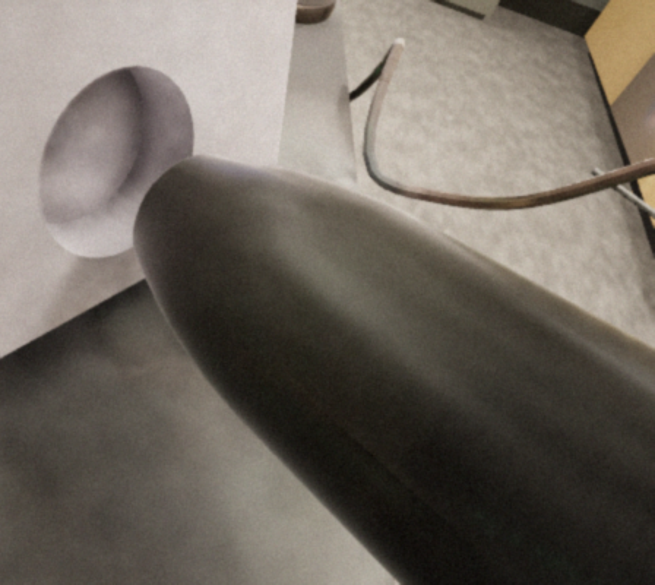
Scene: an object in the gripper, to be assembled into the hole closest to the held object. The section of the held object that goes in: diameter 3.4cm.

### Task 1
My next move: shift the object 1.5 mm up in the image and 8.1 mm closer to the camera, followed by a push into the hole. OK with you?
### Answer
No. Swing the object's back end 5° up in the image and 5° farther from the camera, pivoting on its leading end. Then make that move, and slide it straight in.
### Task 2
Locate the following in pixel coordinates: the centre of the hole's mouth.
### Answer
(123, 169)
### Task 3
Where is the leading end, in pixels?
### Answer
(184, 215)
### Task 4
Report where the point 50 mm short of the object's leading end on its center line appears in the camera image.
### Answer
(399, 380)
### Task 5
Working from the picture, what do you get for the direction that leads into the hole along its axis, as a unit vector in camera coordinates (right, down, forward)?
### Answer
[-0.68, -0.48, 0.55]
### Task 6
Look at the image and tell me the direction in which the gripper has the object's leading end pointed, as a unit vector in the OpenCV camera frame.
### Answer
[-0.59, -0.53, 0.61]
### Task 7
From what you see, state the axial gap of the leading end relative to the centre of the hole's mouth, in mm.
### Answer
11.9 mm
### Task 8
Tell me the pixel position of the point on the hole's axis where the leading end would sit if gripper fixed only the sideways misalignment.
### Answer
(165, 193)
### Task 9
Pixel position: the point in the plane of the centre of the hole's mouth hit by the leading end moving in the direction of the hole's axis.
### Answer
(144, 190)
